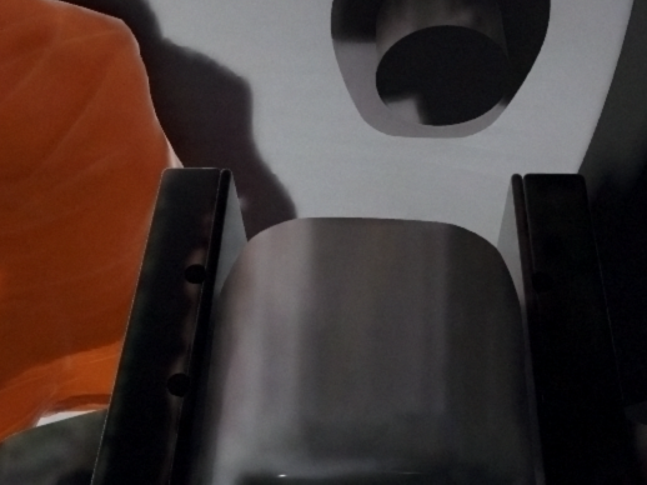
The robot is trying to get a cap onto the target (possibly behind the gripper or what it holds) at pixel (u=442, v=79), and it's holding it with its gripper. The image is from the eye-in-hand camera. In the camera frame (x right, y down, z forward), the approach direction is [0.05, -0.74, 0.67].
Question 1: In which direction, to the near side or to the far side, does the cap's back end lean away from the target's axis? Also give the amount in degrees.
Far side, 4.4°
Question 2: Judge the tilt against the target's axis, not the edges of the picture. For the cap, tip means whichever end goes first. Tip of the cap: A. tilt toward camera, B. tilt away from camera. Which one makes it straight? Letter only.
B
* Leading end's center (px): (366, 345)
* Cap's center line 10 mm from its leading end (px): (364, 440)
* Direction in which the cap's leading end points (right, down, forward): [0.04, -0.79, 0.61]
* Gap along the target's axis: 41.5 mm
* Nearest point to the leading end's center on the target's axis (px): (459, 346)
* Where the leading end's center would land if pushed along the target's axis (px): (372, 80)
